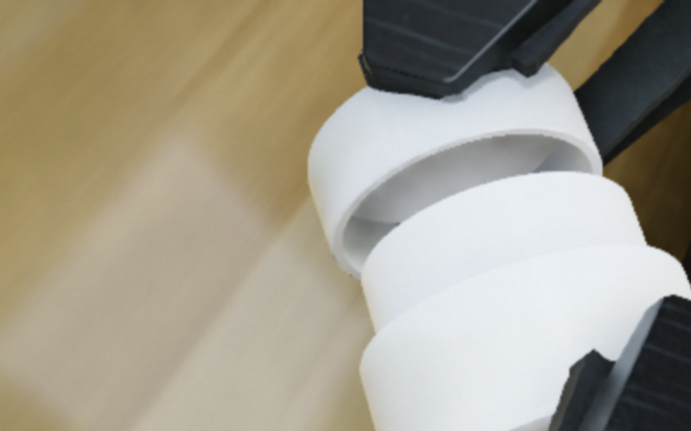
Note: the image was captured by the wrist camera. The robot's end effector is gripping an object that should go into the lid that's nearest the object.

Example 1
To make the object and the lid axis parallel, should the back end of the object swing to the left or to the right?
Right
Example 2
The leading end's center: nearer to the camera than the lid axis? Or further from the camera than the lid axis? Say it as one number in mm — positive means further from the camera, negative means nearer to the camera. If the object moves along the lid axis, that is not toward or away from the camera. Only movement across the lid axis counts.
-15
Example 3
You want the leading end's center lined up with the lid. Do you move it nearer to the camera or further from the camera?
Further
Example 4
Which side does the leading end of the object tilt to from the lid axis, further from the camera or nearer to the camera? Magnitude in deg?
1 deg nearer
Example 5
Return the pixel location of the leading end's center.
[498, 249]
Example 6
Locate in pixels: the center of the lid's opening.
[470, 214]
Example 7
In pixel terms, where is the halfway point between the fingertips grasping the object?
[575, 420]
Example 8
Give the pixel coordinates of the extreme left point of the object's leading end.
[365, 293]
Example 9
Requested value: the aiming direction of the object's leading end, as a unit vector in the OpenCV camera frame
[-0.31, -0.90, 0.31]
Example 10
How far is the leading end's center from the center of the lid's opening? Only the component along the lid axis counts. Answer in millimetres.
13 mm
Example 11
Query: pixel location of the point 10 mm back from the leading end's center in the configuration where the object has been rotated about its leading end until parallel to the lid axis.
[530, 333]
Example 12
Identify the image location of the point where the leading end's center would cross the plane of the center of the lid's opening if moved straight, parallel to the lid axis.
[460, 148]
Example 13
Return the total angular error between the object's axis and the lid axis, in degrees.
3
